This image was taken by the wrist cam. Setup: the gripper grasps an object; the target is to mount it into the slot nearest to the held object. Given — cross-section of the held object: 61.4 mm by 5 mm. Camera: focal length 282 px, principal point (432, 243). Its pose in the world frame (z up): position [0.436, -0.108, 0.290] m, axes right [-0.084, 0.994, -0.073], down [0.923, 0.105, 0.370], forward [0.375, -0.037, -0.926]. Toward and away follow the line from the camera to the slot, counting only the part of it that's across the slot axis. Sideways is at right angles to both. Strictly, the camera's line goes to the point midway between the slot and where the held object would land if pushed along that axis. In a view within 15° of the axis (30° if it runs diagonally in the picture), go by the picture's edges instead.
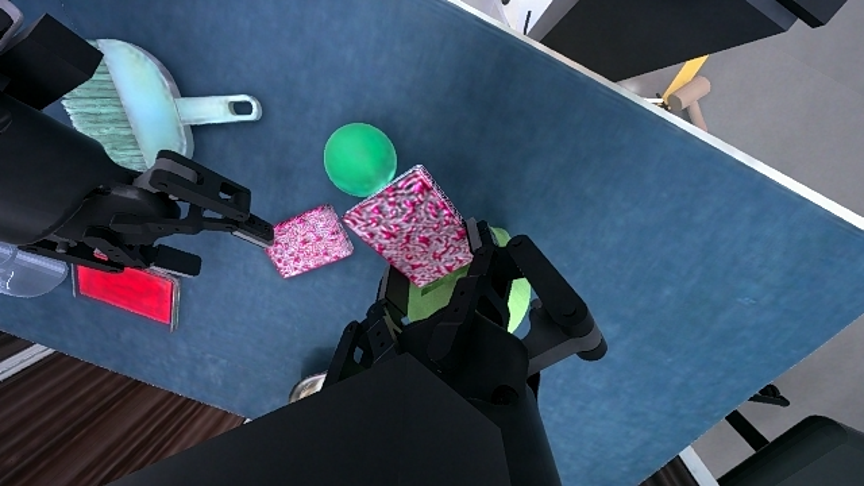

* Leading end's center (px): (452, 270)
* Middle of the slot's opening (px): (452, 275)
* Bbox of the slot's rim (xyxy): [421, 251, 486, 296]
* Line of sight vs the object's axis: 45.2°
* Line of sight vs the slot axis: 40.9°
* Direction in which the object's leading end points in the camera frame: [0.54, 0.57, 0.61]
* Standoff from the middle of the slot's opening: 2.5 mm
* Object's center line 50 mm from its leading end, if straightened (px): (415, 236)
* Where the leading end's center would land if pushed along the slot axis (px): (454, 271)
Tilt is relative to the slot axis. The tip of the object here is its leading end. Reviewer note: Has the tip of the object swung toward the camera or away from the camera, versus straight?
The tip has swung 3.5° toward the camera.
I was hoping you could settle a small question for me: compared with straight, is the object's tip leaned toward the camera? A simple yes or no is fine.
Yes
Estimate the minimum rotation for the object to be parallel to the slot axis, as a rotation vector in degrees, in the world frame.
[-2, 4, 1]
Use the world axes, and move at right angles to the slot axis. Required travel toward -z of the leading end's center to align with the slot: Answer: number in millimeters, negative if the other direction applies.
-1.9
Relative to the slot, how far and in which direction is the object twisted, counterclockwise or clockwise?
It's twisted 3.3° clockwise.
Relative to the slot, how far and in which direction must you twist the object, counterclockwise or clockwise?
Twist it 3.3° counterclockwise.
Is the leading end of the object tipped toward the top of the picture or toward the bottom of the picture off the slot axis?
Down
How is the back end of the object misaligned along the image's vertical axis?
Tilted up
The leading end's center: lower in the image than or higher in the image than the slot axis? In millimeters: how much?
Higher, 2.7 mm
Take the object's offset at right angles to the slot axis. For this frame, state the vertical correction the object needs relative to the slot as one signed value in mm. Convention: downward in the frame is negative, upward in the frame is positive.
-2.7 mm
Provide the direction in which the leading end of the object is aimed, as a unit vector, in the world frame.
[0.72, 0.57, -0.40]
